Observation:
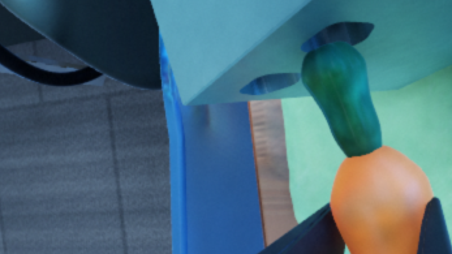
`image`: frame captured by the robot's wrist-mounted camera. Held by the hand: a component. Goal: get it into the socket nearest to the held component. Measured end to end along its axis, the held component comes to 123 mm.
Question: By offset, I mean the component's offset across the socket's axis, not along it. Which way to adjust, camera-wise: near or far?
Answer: Far.
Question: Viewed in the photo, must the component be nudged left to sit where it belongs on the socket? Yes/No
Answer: No
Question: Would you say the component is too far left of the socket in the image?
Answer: Yes
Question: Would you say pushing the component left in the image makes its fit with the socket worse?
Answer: Yes
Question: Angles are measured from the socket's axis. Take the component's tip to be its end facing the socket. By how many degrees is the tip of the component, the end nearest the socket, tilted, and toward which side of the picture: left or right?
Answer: 3° to the left
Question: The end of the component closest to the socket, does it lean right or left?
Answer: It leans left.
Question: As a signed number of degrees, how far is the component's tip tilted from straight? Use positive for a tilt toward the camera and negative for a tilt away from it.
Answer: +12°
